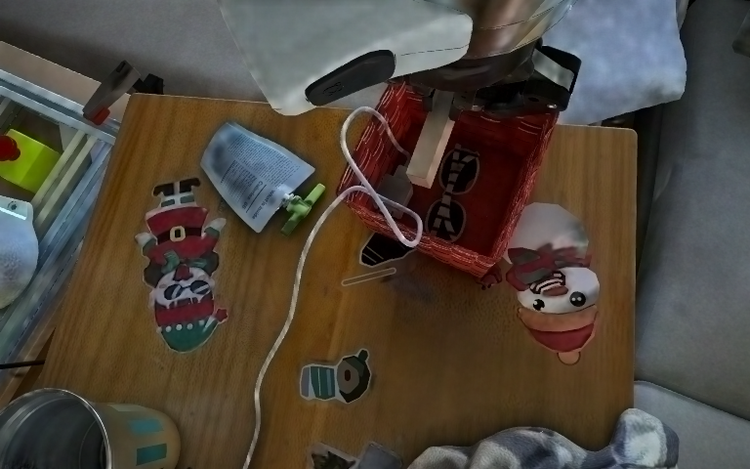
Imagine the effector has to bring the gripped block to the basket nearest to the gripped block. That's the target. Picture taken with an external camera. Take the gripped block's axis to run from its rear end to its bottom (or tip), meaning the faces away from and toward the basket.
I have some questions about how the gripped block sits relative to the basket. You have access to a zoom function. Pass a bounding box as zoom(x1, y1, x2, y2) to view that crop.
zoom(200, 20, 570, 390)
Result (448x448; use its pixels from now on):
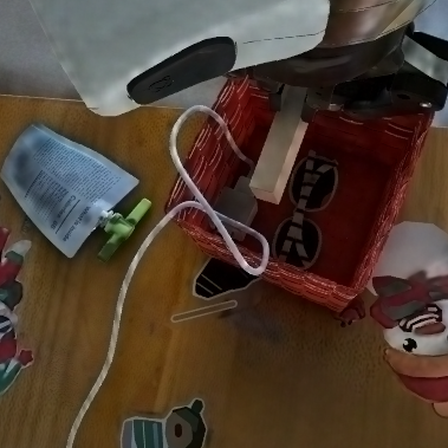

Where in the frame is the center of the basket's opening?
(298, 165)

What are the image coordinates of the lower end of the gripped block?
(288, 144)

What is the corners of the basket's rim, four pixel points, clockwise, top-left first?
(245, 54), (432, 114), (359, 294), (164, 216)

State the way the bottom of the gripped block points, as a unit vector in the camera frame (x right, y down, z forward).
[0.23, 0.17, 0.96]

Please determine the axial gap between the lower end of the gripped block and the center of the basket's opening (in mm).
16.2 mm

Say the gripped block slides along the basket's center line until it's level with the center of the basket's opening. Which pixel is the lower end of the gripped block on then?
(288, 156)

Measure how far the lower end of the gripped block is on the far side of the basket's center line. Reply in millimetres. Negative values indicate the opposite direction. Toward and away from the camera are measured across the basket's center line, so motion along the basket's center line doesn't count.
6.9

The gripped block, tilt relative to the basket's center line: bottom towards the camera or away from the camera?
away

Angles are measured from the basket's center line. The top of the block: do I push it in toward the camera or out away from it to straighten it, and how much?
Out away from the camera, 7 degrees

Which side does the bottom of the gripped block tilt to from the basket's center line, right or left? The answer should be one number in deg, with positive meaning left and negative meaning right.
-6

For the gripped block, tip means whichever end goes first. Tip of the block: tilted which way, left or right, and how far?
6° to the right
